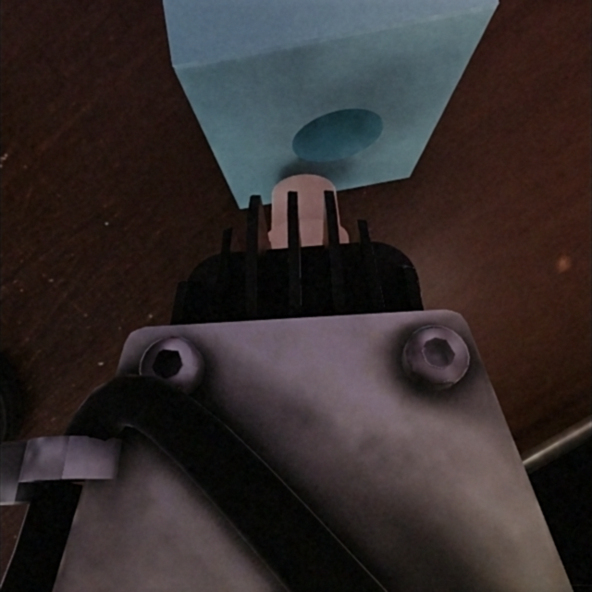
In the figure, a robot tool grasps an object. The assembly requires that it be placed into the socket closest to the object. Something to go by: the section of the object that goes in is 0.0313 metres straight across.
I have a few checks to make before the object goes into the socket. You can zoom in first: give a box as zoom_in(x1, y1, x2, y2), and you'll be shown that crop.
zoom_in(170, 50, 410, 290)
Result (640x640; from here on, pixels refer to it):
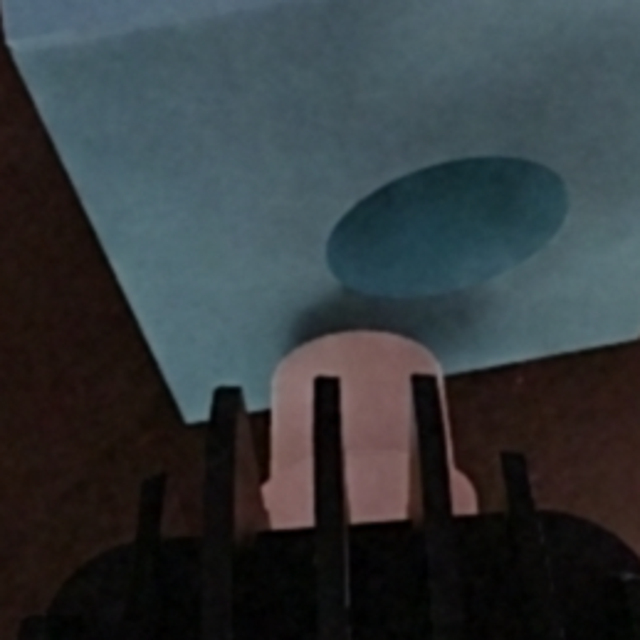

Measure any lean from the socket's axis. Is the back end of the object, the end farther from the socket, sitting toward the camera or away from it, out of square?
Toward the camera

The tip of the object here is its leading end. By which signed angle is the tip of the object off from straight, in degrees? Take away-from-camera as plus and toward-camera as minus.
+10°

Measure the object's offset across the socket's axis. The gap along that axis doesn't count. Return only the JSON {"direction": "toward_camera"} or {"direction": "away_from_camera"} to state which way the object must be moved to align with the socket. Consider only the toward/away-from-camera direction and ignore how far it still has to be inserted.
{"direction": "toward_camera"}

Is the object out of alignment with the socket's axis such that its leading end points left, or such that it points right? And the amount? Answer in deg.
Right, 6°

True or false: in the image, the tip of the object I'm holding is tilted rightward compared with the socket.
True

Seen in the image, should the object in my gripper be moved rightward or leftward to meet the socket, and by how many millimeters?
Rightward, 15.9 mm

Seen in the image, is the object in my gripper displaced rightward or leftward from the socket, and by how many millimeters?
Leftward, 15.9 mm

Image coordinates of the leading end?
(356, 376)

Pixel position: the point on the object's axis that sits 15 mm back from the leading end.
(361, 469)

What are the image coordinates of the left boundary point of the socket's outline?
(326, 263)

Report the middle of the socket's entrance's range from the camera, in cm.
15.5 cm

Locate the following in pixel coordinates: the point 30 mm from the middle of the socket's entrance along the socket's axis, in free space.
(493, 450)

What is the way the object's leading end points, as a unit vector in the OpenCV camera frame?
[-0.04, -0.95, 0.31]

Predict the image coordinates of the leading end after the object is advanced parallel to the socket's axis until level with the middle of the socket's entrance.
(345, 320)
